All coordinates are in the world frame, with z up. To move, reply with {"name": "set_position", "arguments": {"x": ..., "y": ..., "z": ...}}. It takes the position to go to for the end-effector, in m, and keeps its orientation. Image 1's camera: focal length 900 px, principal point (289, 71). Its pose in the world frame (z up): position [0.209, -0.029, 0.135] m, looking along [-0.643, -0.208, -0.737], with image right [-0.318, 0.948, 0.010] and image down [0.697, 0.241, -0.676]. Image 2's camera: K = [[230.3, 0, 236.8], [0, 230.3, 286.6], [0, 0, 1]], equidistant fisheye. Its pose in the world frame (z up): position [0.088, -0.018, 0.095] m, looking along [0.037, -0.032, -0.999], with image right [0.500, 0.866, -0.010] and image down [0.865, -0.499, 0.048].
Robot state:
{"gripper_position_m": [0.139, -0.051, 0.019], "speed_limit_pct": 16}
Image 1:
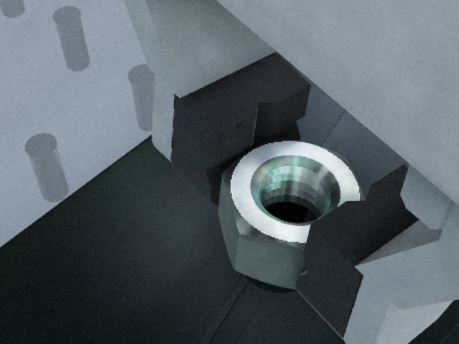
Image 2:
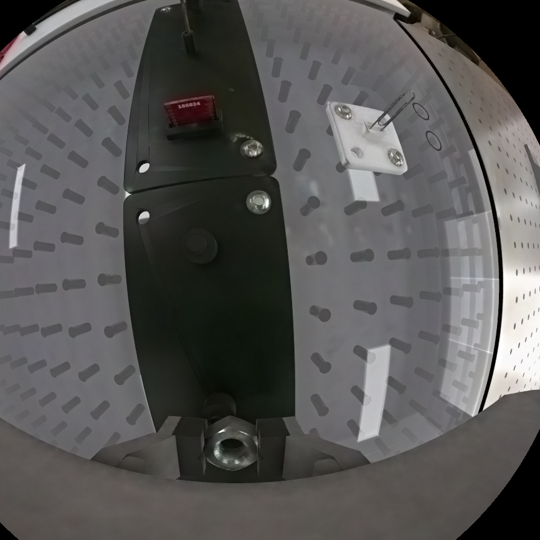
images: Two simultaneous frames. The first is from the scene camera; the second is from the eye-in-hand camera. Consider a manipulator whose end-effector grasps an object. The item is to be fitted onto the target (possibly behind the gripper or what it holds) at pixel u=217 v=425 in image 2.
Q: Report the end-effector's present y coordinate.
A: -0.051 m

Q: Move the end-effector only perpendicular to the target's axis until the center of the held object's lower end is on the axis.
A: {"name": "set_position", "arguments": {"x": 0.132, "y": -0.054, "z": 0.019}}

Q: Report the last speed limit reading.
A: 16%

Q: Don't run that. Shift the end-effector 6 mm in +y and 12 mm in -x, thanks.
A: {"name": "set_position", "arguments": {"x": 0.127, "y": -0.045, "z": 0.019}}
